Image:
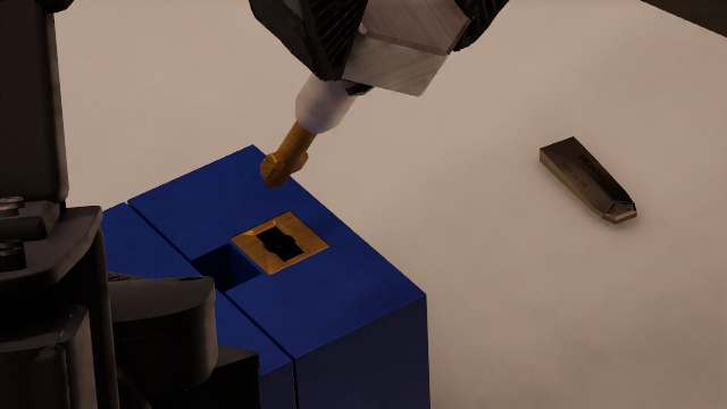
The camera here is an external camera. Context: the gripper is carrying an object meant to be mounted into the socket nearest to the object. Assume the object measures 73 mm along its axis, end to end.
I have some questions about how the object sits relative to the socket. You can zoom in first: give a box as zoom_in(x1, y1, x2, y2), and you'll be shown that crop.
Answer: zoom_in(120, 0, 390, 270)
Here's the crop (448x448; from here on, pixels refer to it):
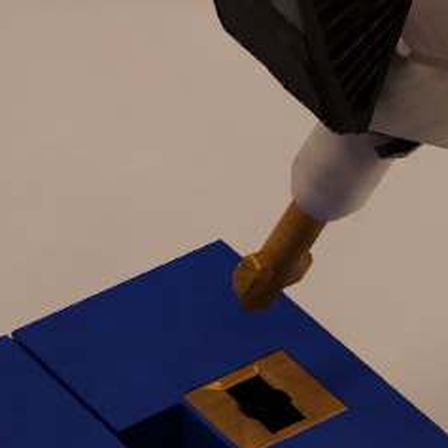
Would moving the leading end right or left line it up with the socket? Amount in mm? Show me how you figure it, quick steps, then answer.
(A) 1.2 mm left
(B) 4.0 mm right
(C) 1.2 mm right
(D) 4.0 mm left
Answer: Leading end at (248, 304), socket at (265, 401)
Gap along the axis ≈ 14.1 mm
Pushed straight in, it lands at (255, 379)
Its miss has a component of 8.4 px left
Scale that way ≈ 6.78 px/mm
Offset = 8.4 / 6.78 = 1.2 mm
=> C
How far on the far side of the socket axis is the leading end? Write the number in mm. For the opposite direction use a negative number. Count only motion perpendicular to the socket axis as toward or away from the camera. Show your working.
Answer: Leading end at (248, 304), socket at (265, 401)
Gap along the axis ≈ 14.1 mm
Pushed straight in, it lands at (255, 379)
Its miss has a component of 22.5 px away from the camera
Scale that way ≈ 4.22 px/mm
Offset = 22.5 / 4.22 = 5.3 mm
=> 5.3
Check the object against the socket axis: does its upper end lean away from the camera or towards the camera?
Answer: towards
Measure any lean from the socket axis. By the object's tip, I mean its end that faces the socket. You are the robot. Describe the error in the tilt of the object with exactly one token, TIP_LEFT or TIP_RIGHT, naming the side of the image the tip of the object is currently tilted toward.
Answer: TIP_LEFT
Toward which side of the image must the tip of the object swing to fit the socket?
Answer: Right
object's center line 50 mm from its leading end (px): (392, 85)
